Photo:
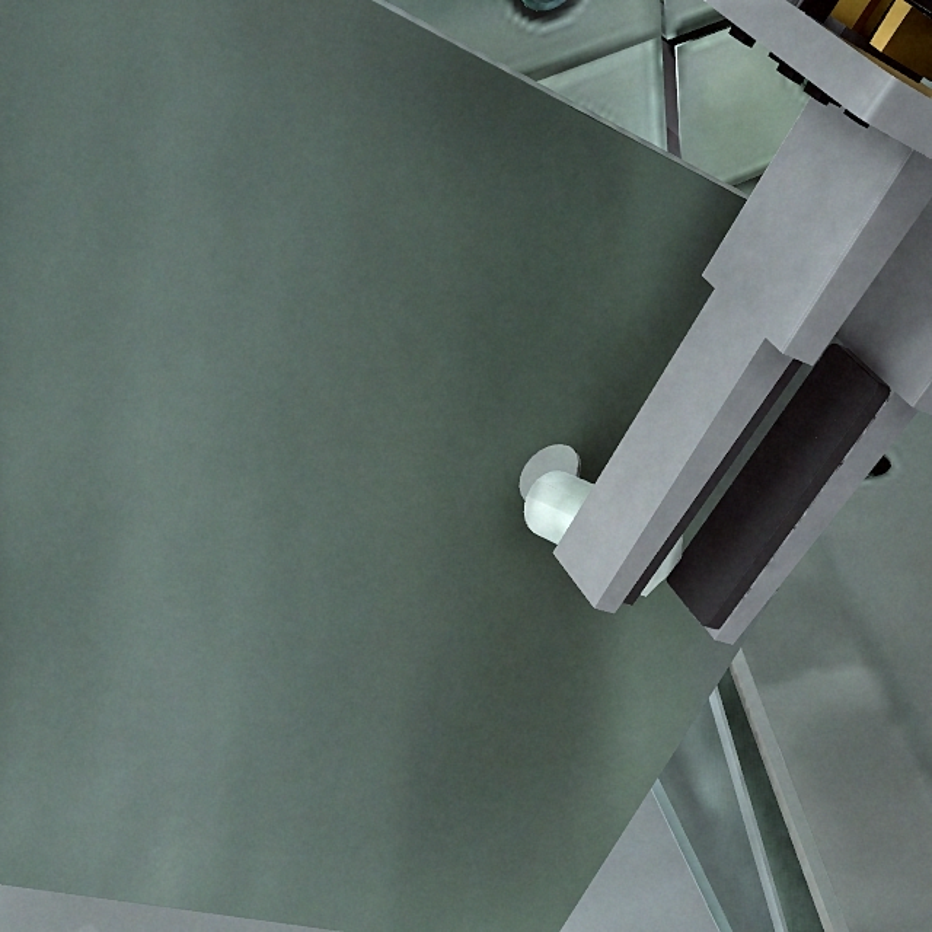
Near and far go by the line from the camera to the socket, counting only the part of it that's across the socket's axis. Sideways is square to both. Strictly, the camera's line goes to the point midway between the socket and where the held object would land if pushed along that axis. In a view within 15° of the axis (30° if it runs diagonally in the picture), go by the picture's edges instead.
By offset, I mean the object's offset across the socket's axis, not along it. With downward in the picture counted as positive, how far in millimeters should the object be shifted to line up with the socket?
-3 mm

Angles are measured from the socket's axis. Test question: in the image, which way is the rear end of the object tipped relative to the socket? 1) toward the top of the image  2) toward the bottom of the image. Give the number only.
1

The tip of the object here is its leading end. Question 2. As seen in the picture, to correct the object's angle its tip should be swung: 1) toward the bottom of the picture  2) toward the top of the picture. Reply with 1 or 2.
2
